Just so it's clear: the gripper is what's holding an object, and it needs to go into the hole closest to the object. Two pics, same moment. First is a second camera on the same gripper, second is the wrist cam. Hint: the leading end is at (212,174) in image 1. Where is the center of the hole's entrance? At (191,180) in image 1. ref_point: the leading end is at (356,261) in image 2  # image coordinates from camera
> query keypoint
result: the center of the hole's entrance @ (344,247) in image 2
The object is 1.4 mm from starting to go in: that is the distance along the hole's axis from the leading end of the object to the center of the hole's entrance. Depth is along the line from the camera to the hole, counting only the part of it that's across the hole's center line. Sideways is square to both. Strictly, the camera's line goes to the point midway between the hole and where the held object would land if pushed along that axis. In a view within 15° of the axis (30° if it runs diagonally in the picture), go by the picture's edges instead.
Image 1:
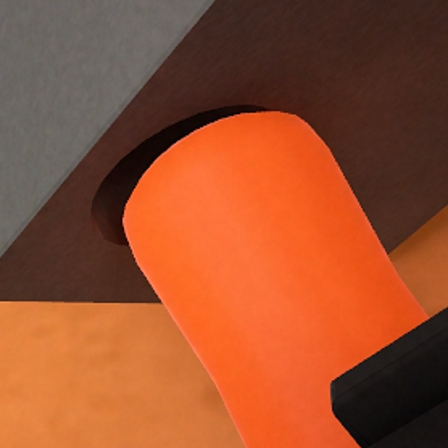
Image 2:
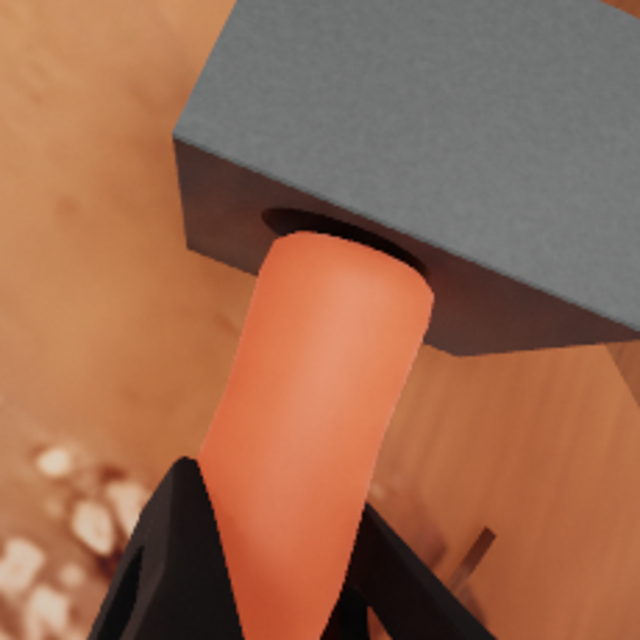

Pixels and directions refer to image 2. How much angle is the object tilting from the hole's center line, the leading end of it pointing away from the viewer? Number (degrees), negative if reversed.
0
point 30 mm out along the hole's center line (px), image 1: (278,339)
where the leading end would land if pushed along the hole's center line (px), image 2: (358,254)
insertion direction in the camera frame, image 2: [0.34, -0.89, 0.31]
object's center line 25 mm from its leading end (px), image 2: (313,386)
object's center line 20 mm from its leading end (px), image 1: (273,276)
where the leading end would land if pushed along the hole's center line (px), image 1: (209,168)
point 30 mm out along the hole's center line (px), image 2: (287,398)
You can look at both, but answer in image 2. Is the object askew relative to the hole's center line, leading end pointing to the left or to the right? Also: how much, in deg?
1° left
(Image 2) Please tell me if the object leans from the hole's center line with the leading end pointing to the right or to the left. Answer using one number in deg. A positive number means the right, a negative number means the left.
-1
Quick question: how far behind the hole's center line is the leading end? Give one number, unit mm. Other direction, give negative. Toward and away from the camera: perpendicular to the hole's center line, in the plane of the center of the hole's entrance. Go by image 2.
+1.6
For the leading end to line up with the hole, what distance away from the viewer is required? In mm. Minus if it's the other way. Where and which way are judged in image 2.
-1.6
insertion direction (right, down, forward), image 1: [-0.37, -0.78, 0.50]
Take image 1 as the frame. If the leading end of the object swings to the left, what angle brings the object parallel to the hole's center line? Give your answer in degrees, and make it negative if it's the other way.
-1
